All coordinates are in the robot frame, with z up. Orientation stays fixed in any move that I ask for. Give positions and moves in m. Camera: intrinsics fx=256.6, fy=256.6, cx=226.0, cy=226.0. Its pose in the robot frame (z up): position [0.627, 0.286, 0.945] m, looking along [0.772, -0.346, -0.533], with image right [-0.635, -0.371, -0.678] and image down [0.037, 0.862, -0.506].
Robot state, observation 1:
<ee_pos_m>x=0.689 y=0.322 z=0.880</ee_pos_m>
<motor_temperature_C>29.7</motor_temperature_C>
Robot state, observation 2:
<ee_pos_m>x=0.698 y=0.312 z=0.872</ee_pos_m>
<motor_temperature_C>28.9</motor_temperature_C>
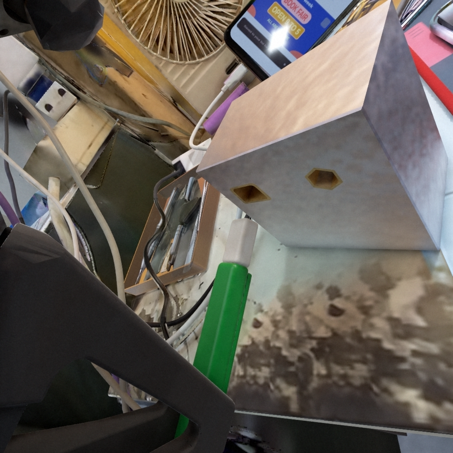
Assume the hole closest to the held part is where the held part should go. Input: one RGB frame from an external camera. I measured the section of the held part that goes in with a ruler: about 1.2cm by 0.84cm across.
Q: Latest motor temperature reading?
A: 28.9 C

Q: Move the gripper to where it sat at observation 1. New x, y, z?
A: x=0.689 y=0.322 z=0.880

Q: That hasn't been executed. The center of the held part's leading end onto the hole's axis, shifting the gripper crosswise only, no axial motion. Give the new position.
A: x=0.701 y=0.312 z=0.873
